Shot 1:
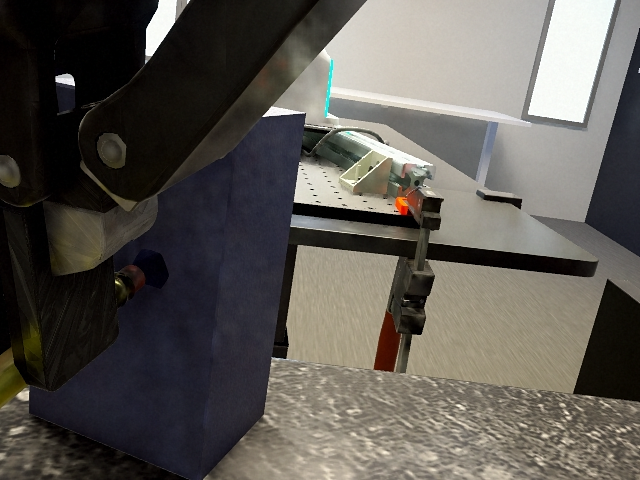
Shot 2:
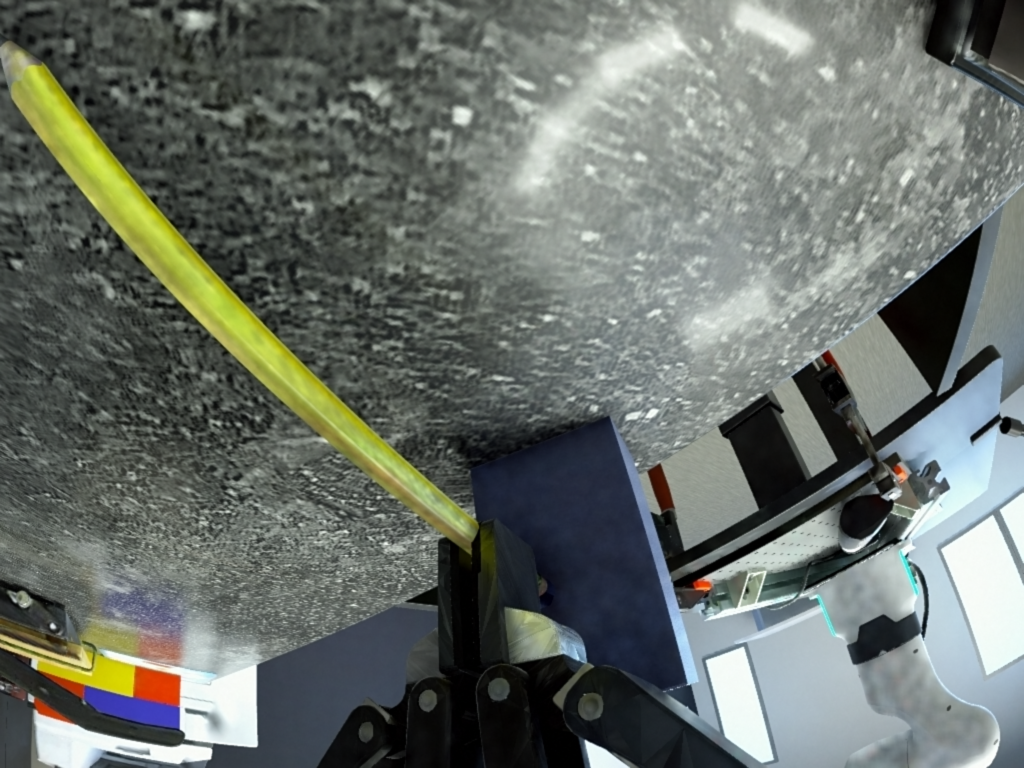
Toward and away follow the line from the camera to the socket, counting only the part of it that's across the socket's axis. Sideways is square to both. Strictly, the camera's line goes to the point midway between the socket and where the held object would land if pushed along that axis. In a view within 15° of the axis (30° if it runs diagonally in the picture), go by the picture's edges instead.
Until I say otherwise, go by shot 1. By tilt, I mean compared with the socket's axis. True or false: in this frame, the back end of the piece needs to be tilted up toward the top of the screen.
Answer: True
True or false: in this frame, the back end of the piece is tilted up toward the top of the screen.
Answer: False
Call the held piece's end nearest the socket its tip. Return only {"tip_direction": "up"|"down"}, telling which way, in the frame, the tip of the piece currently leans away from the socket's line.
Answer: {"tip_direction": "up"}
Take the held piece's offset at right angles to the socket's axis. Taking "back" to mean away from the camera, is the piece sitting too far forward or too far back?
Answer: too far back
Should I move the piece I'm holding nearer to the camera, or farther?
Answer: I should move it nearer.
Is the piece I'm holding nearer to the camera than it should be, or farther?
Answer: It's farther than it should be.
